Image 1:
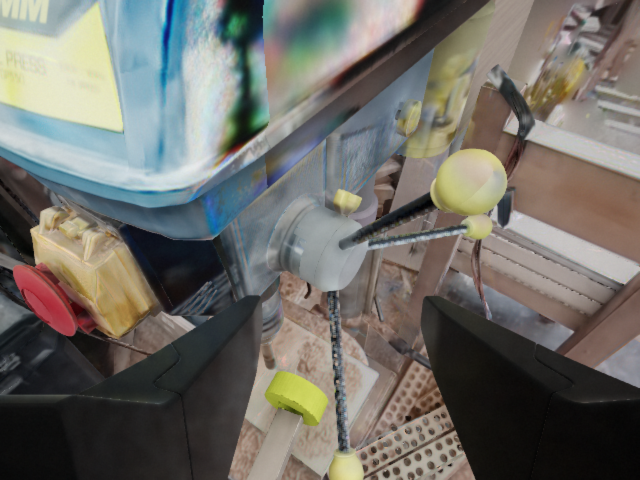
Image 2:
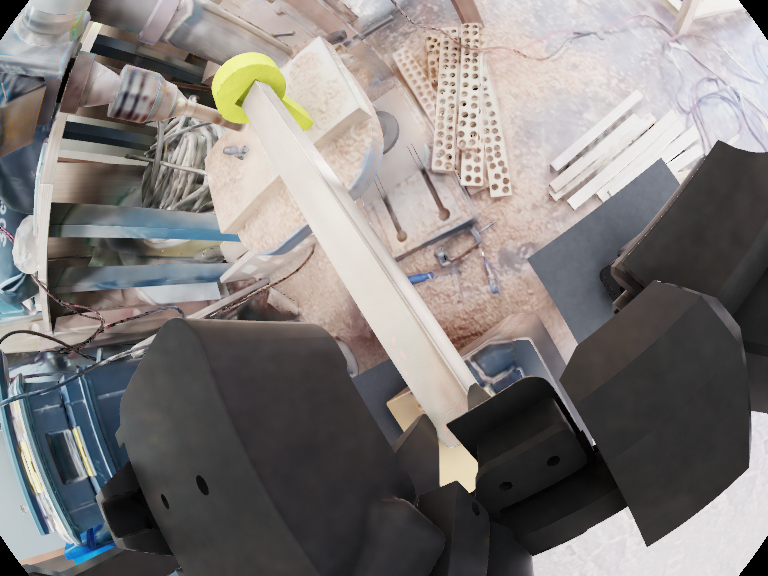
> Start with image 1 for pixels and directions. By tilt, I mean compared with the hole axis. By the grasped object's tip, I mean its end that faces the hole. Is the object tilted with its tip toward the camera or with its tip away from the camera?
It's tilted 2° with its tip away from the camera.
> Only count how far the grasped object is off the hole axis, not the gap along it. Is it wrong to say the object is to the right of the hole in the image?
No
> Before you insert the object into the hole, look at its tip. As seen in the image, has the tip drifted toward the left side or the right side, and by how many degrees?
The left side, 4 degrees
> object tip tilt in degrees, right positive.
-4
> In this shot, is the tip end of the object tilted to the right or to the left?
It's tilted to the left.
